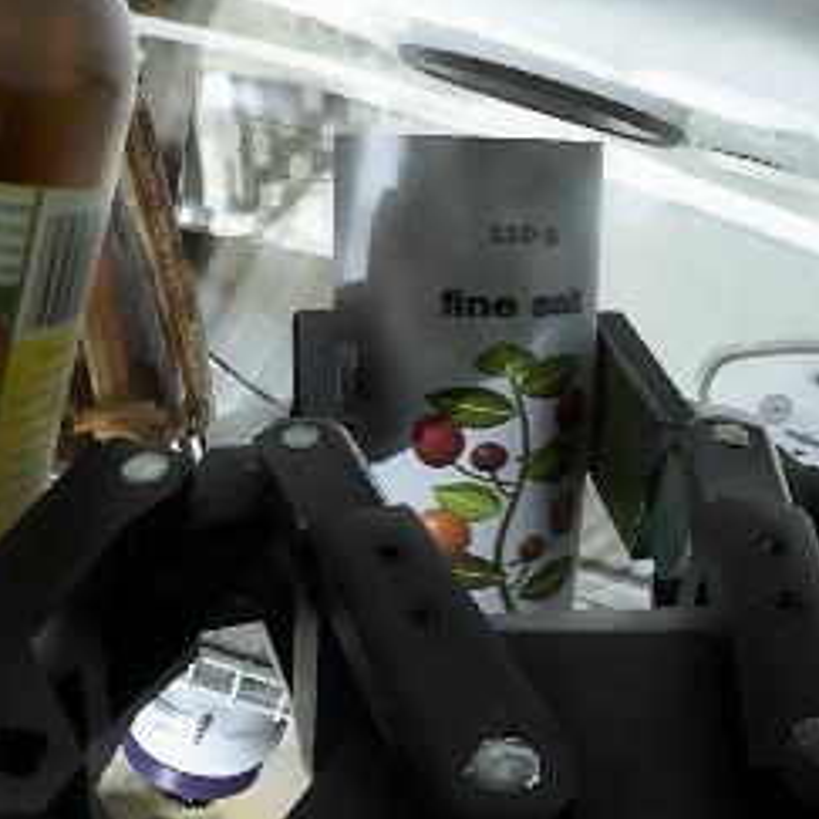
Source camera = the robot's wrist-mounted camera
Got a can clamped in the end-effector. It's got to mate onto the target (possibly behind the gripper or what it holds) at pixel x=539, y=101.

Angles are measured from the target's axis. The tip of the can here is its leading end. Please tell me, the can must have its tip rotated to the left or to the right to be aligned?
To the right.
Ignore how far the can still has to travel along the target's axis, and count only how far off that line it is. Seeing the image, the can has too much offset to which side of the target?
The left
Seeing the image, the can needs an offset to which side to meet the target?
The right
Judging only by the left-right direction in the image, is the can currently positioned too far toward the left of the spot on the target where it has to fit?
Yes
